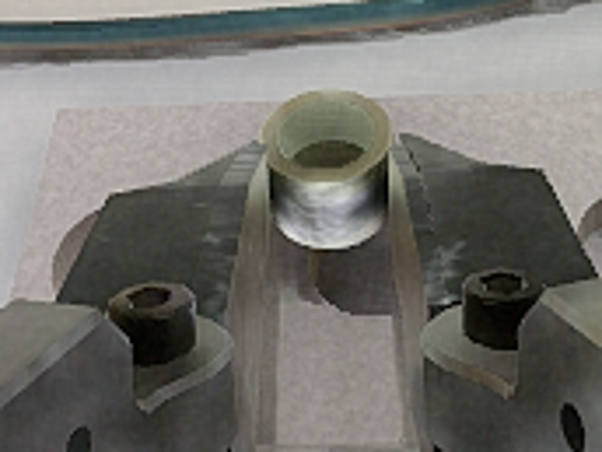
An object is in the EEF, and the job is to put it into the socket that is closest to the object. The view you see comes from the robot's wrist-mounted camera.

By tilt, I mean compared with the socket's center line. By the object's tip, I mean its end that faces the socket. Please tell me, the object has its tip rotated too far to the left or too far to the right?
Too far to the left.
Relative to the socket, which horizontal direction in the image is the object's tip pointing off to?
Left
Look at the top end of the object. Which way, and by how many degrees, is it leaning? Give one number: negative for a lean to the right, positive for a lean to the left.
-4.3°
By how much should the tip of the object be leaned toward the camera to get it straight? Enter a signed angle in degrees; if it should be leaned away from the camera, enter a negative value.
-10.8°
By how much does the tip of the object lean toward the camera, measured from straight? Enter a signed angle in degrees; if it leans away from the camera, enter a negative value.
10.8°
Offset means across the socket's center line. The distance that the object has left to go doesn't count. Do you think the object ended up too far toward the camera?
No
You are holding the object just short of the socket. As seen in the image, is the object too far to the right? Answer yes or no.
No
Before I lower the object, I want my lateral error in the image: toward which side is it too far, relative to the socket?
The left.
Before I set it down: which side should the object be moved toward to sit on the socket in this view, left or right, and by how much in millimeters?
Right, 3.5 millimeters
